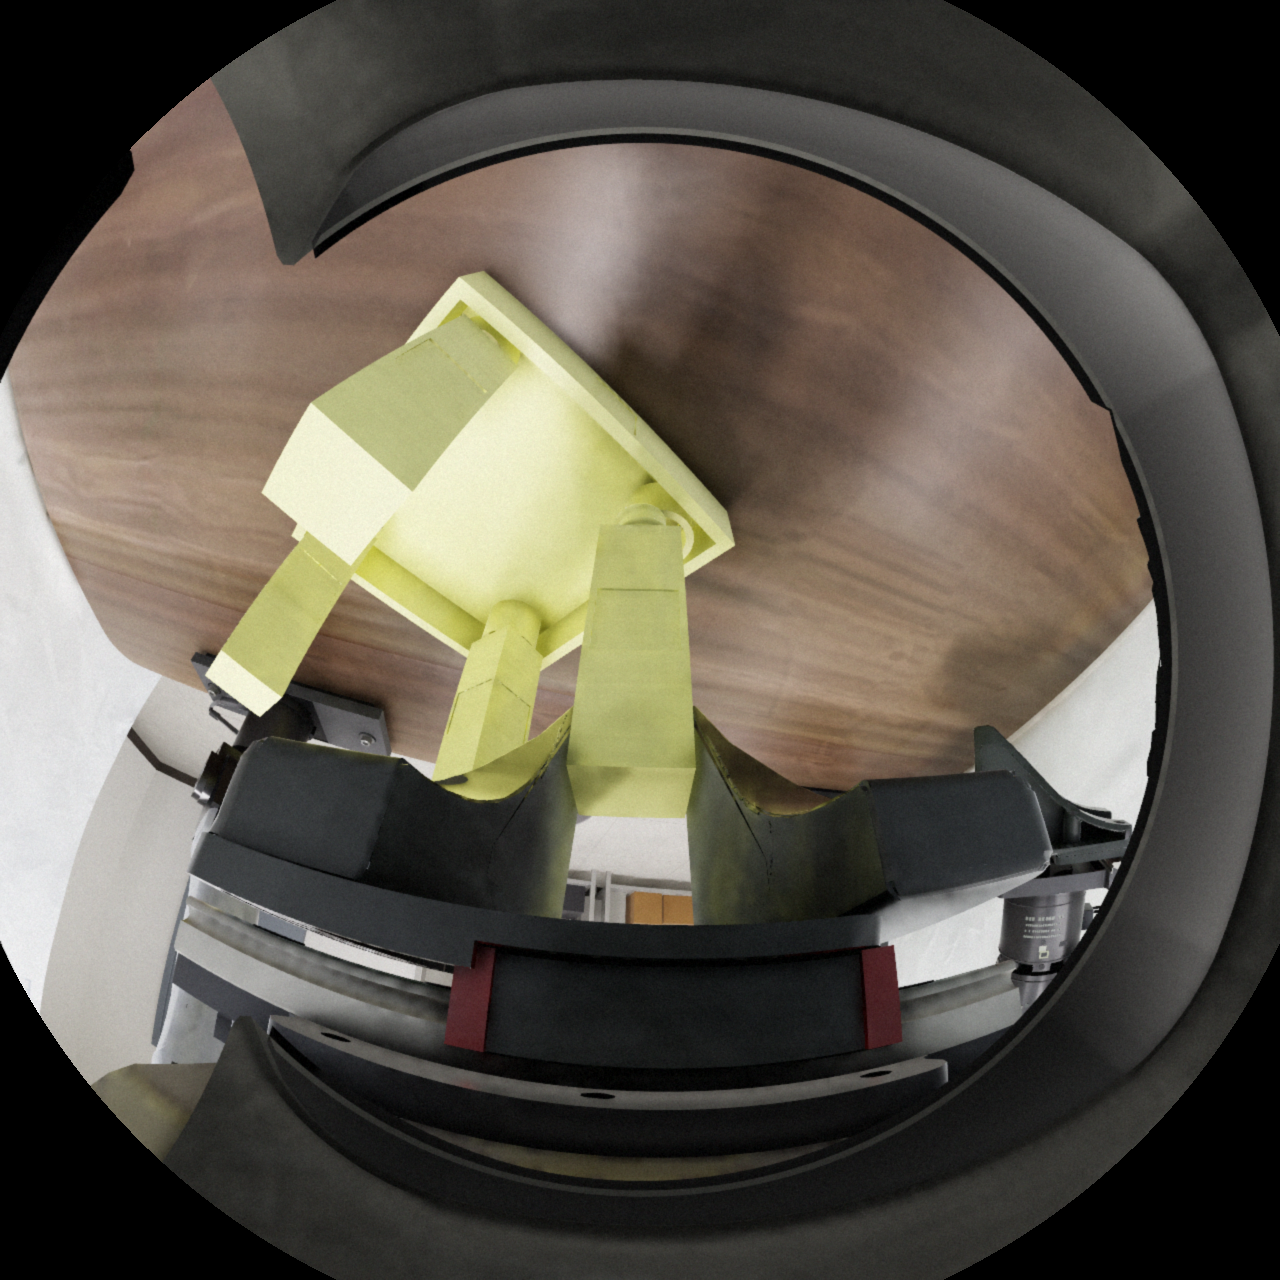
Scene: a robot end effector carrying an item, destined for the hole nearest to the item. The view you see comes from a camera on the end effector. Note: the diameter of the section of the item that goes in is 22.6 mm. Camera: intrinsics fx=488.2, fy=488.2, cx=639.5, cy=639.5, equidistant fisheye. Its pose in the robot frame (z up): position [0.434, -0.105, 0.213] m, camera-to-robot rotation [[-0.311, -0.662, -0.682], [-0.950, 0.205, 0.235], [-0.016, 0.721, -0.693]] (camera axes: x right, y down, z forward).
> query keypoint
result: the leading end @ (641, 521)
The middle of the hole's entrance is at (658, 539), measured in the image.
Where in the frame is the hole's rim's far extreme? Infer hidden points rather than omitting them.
(658, 561)

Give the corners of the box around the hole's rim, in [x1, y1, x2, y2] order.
[631, 516, 686, 561]

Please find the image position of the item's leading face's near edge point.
(641, 501)

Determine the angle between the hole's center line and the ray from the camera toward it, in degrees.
34°

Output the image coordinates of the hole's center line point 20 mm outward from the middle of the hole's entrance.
(659, 566)

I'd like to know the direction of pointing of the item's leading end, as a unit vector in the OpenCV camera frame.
[0.02, -0.72, 0.69]

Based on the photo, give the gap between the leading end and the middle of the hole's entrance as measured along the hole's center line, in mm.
4 mm

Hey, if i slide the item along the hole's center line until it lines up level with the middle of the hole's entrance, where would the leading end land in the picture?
(641, 516)

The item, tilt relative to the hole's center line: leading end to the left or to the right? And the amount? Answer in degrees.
0°

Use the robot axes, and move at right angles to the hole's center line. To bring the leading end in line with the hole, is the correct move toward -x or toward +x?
-x

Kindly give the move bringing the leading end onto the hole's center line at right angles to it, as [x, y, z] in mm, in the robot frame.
[-13.8, -3.4, 0.0]

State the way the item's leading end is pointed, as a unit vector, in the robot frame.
[0.00, -0.01, -1.00]

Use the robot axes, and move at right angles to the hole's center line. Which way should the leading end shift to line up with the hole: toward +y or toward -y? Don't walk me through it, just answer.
-y

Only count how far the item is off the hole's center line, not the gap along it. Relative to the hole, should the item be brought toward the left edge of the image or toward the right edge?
It should be brought toward the right edge.

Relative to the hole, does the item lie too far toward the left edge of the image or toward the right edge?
It lies too far toward the left edge.

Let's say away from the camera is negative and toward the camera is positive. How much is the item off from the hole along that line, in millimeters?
+12 mm

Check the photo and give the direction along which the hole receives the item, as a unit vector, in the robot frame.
[0.00, 0.00, -1.00]
